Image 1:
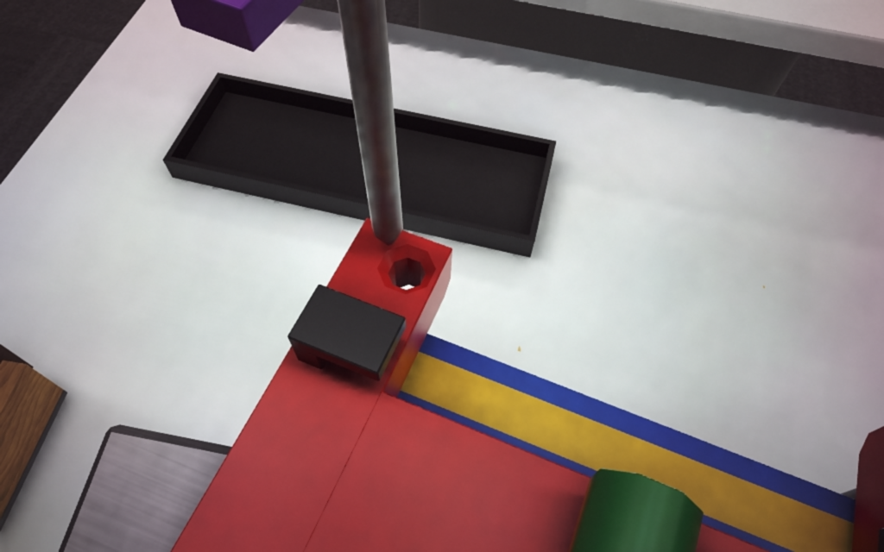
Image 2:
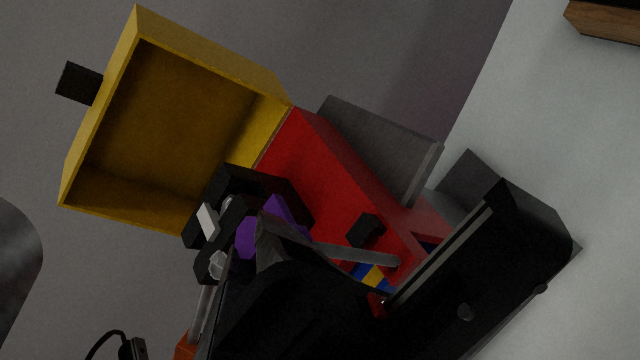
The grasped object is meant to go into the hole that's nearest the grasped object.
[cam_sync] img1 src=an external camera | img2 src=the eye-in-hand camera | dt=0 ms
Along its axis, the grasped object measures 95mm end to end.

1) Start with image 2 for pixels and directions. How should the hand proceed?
Move the grasped object 2.0 mm down in the image and 6.7 mm away from the camera. Then slide it straight in.
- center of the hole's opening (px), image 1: (406, 268)
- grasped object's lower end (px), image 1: (389, 241)
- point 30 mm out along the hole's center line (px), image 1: (401, 177)
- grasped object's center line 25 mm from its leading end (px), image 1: (379, 162)
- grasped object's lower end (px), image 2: (399, 262)
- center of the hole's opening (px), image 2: (390, 264)
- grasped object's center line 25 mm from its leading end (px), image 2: (367, 256)
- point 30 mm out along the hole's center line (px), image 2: (350, 259)
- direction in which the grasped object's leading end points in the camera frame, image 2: [0.71, 0.21, 0.68]
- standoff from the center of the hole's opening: 1.3 mm
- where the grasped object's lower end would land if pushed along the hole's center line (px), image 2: (401, 262)
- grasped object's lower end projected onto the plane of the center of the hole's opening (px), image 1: (389, 245)
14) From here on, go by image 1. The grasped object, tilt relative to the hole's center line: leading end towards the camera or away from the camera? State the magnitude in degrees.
1° towards
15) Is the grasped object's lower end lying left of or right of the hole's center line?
left
